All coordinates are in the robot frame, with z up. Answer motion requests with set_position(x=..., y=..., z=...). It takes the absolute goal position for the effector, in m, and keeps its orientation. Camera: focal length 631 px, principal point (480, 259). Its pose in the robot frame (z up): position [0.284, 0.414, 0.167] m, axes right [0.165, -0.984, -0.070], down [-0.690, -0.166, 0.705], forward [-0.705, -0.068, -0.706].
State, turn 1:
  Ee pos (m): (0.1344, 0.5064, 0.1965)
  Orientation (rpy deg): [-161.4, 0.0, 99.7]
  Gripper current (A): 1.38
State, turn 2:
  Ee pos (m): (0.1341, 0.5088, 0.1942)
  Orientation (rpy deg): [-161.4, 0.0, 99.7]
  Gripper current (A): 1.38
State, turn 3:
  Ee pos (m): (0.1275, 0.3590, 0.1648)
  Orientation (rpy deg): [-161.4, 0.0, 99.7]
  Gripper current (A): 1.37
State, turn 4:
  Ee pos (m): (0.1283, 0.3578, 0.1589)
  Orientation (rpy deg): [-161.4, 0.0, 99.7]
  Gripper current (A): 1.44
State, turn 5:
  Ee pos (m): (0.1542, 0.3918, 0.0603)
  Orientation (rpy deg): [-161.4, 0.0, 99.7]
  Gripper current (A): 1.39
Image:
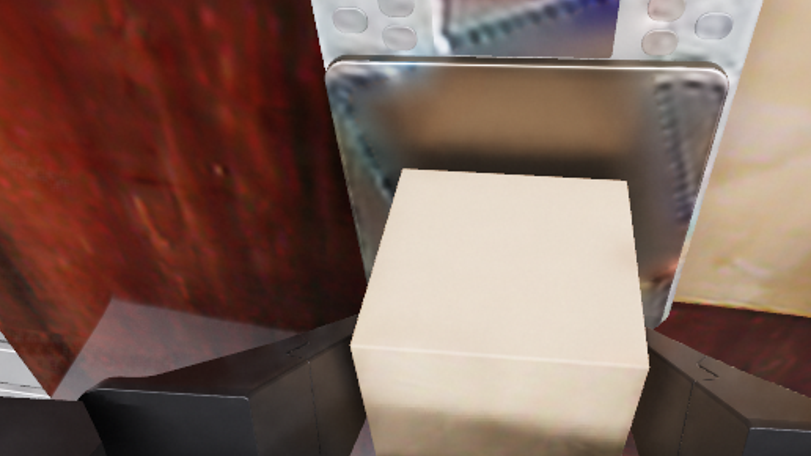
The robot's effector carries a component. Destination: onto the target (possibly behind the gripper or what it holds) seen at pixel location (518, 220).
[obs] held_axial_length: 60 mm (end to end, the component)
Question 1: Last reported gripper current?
1.39 A
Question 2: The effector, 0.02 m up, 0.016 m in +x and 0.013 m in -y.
set_position(x=0.1702, y=0.3788, z=0.0803)
